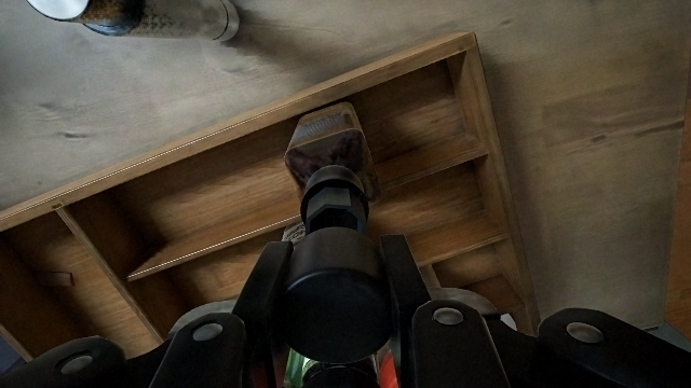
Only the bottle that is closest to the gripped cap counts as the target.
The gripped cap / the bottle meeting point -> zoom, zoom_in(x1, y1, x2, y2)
zoom_in(210, 150, 440, 380)
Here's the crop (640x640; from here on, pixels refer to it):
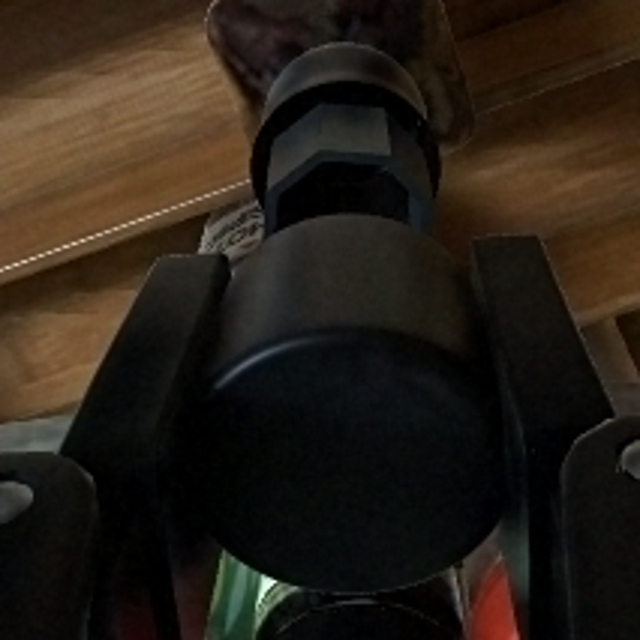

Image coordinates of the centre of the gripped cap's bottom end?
(350, 330)

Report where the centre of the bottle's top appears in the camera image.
(347, 229)

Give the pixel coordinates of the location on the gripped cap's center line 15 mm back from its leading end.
(349, 429)

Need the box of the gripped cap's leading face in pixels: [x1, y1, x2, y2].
[218, 213, 482, 437]

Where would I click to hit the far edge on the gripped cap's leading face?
(353, 438)

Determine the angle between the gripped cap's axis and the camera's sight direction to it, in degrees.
33 deg

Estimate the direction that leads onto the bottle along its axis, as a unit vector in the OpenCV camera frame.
[-0.04, -0.37, 0.93]

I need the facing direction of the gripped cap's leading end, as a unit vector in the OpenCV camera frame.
[-0.02, -0.37, 0.93]

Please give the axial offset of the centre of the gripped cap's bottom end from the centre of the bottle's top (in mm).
24.4 mm

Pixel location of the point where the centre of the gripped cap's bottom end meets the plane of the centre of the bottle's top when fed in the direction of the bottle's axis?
(347, 217)

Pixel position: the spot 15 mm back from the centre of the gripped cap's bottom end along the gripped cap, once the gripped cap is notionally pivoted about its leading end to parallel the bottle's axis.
(353, 429)

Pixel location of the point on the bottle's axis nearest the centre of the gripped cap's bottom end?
(351, 344)

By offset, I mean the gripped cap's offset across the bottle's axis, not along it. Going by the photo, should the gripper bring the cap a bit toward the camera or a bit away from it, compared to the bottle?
A bit away from the camera, 1.6 mm.

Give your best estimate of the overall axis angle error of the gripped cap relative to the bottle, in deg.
1 deg
